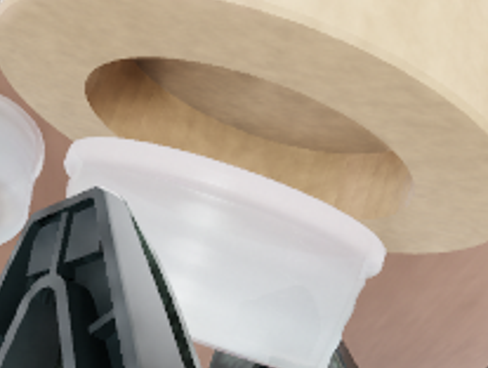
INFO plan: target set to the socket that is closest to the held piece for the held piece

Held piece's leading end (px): (226, 205)
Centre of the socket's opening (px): (245, 150)
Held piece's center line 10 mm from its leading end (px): (201, 275)
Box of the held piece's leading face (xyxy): [70, 135, 386, 260]
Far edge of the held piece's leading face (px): (216, 230)
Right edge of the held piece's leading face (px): (380, 257)

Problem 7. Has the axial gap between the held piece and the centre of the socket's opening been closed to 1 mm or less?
No
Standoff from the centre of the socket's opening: 7 mm
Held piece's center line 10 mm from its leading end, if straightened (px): (200, 274)
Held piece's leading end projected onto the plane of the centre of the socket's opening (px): (241, 161)

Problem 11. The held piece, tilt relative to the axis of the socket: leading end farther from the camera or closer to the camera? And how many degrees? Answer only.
4° closer

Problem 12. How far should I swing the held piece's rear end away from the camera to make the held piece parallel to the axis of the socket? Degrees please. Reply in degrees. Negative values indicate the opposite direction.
-4

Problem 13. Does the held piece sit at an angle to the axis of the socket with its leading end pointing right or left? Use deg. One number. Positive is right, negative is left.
-1

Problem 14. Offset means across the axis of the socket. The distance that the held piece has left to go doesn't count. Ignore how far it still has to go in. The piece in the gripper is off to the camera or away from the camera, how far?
Away from the camera, 5 mm.

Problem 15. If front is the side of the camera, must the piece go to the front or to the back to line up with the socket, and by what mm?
To the front, 5 mm.
